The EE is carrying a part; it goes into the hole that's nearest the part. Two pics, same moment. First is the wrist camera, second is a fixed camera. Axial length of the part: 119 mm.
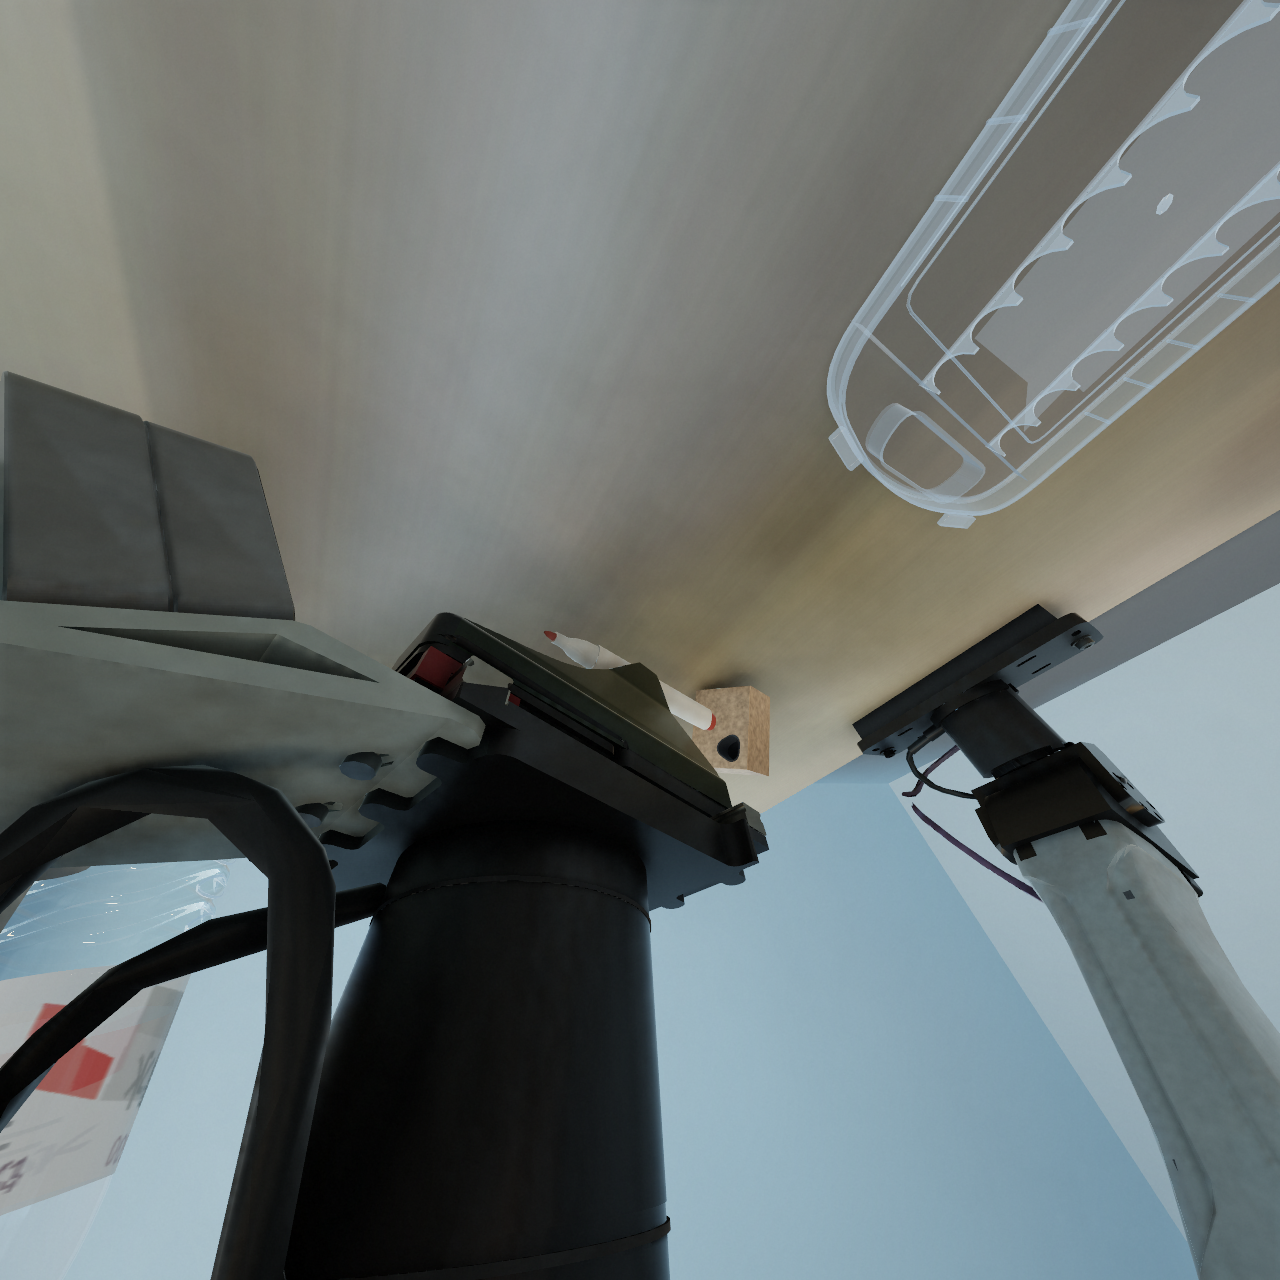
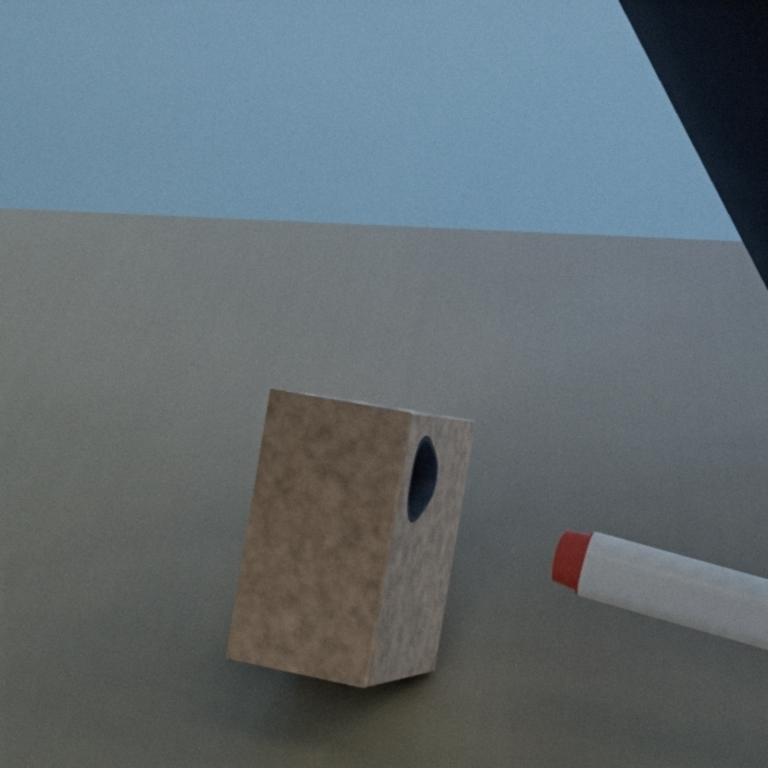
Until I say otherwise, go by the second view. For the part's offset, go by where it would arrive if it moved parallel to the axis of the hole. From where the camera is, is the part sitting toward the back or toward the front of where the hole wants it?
front
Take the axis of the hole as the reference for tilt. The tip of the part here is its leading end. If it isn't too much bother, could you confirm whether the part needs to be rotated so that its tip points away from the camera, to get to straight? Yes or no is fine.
Yes
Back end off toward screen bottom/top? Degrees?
Toward screen bottom, 5.0°
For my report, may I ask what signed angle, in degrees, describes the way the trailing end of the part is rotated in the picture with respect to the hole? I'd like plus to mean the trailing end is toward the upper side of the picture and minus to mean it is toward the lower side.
-5.0°
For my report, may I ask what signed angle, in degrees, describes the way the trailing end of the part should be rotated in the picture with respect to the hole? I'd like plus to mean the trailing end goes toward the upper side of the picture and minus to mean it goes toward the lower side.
+5.0°
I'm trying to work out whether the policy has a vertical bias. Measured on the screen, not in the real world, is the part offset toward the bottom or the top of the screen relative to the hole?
Bottom
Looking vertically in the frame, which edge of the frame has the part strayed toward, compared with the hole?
The bottom edge
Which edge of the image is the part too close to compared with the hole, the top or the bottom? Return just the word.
bottom
